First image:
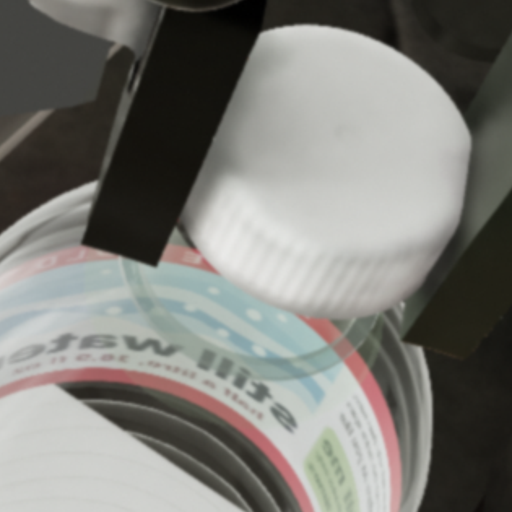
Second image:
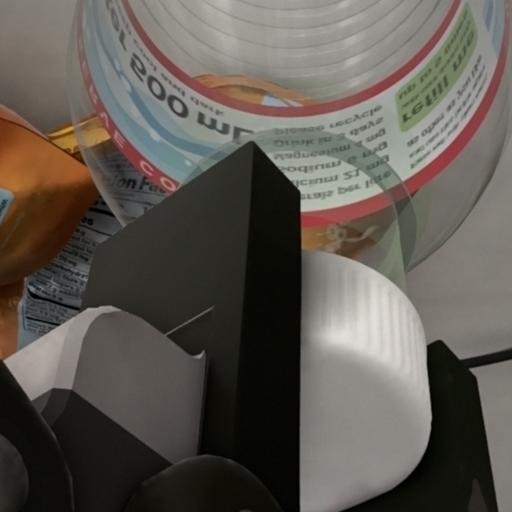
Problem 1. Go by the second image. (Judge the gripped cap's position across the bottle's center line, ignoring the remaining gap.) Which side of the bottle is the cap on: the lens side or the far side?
the far side
